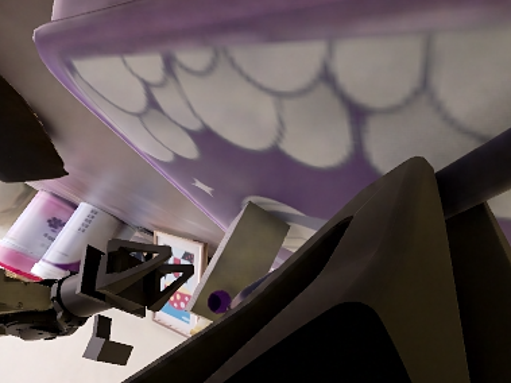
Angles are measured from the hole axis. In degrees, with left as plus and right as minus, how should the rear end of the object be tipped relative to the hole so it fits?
+10°
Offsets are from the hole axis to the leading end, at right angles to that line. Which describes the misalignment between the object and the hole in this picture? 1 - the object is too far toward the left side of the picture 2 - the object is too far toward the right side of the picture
2
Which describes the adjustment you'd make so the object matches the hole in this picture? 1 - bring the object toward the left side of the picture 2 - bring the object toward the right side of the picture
1
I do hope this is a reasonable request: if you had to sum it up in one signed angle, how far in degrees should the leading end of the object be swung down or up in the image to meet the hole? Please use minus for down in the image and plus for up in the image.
+11°
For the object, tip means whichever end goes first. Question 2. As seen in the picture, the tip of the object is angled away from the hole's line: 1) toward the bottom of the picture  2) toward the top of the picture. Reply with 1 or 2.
1
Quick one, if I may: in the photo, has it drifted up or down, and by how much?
Down, 2.7 mm
